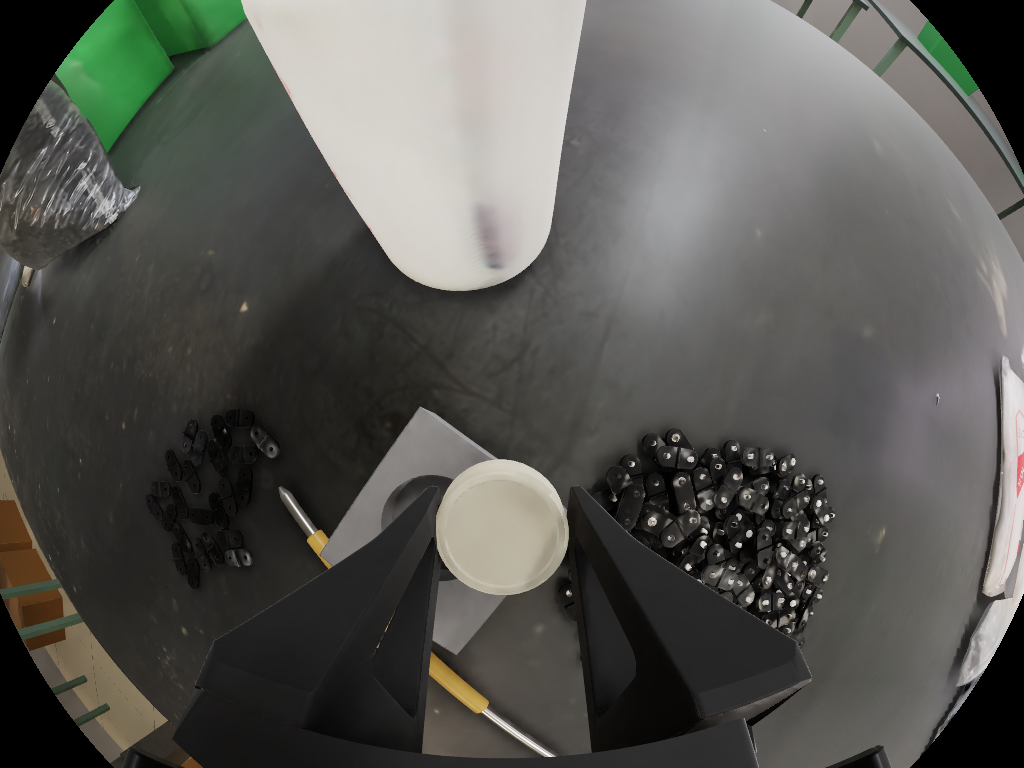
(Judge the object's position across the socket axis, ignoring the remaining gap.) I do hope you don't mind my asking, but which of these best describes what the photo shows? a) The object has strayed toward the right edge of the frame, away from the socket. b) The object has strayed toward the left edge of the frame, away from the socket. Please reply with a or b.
a
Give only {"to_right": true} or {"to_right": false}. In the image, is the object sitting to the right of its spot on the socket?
{"to_right": true}
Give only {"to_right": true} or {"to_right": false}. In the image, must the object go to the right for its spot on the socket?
{"to_right": false}
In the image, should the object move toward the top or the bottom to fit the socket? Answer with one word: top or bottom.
bottom
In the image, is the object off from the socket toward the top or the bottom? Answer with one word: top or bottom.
top
